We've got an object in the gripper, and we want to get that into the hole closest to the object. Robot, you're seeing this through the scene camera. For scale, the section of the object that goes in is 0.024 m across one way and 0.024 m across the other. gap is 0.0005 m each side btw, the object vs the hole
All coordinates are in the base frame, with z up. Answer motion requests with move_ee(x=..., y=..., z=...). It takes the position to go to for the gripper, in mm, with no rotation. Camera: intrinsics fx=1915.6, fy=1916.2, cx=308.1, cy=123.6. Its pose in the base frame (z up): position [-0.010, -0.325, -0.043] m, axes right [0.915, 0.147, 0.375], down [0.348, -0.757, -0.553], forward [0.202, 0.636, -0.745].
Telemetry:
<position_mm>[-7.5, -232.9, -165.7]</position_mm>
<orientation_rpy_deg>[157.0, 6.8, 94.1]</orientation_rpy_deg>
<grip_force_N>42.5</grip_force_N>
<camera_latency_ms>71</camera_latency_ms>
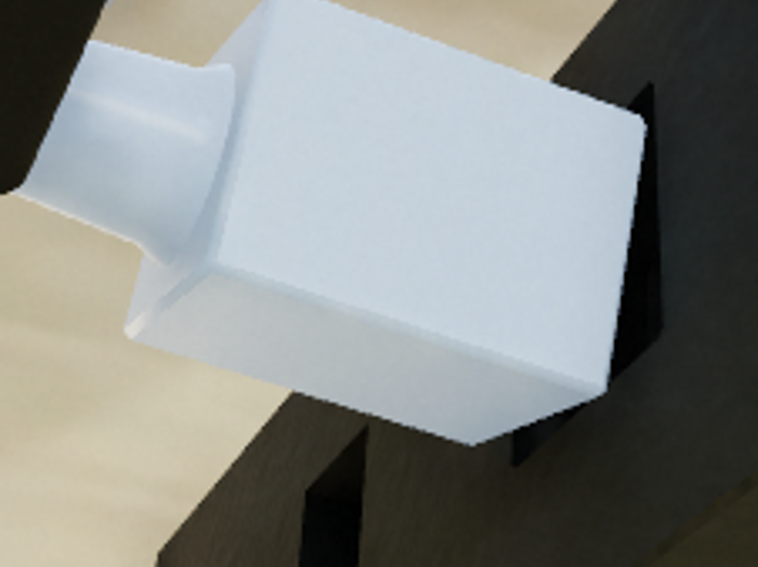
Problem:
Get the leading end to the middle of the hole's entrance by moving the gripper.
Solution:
move_ee(x=-6.6, y=-232.6, z=-163.6)
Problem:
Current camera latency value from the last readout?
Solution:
71 ms
